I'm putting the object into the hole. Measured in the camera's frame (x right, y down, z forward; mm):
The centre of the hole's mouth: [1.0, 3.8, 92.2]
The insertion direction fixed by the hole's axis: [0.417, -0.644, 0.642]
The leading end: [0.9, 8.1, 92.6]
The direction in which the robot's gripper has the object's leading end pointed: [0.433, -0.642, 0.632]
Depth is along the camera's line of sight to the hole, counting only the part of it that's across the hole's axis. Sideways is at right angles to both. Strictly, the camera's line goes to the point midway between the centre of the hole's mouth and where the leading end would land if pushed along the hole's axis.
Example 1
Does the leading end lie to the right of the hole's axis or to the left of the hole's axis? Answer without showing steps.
Right
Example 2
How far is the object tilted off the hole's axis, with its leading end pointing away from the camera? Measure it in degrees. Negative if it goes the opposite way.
-1
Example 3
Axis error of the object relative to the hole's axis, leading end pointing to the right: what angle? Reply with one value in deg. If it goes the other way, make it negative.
1
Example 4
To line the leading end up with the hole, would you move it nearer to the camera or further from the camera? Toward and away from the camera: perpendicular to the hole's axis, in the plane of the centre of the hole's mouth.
Nearer
